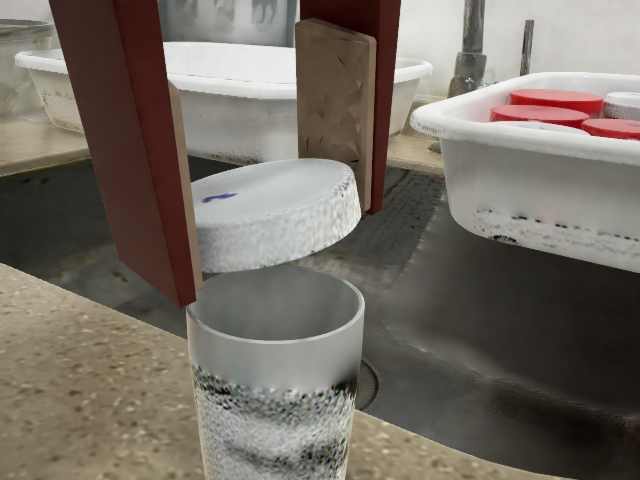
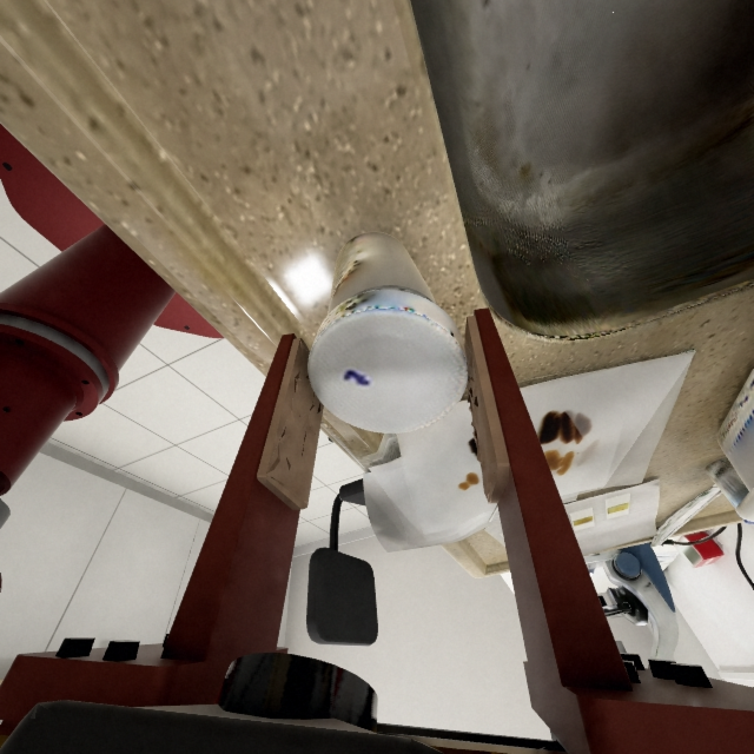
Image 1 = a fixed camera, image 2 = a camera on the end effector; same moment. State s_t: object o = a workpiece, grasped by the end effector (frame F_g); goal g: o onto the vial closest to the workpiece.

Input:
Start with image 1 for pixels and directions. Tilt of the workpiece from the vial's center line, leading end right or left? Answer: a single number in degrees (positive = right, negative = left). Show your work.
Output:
Leading end at (263, 230)
10 mm back along its center line: (253, 186)
If it were straight, that would be at (263, 185)
The difference has a component of 9.5 px left
At about 4.78 px/mm, that's 9.5 / 4.78 = 2.0 mm
Its rear end leans asin(2.0 / 10) = 12° that way, so its leading end points right
So: 12
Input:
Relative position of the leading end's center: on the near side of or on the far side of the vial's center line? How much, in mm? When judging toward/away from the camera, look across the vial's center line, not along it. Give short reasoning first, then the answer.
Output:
Image 1: leading end at (263, 230), vial at (276, 298)
Image 2: leading end at (388, 359), vial at (386, 339)
Let g be the gap along the axis, d the offset away from image 1's camera, and s the offset to the right in image 1
s ≈ -2.8 mm
In image 1 it looks 14.5 mm out along the axis: 0.9 g + 0.43 d = 14.5
In image 2 it looks 5.8 mm out along the axis: 0.62 g - 0.63 d + 0.47 s = 5.8
Solving: g = 14.6 mm, d = 3.1 mm
So: far side, 3.1 mm
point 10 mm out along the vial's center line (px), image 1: (276, 255)
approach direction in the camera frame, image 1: [-0.03, 0.94, 0.35]
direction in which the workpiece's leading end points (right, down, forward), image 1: [0.17, 0.92, 0.35]
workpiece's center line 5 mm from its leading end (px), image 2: (387, 370)
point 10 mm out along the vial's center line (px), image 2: (389, 359)
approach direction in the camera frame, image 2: [-0.09, -0.70, 0.71]
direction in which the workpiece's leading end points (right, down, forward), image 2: [0.08, -0.62, 0.78]
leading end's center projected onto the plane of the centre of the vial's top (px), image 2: (382, 329)
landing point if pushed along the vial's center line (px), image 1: (263, 292)
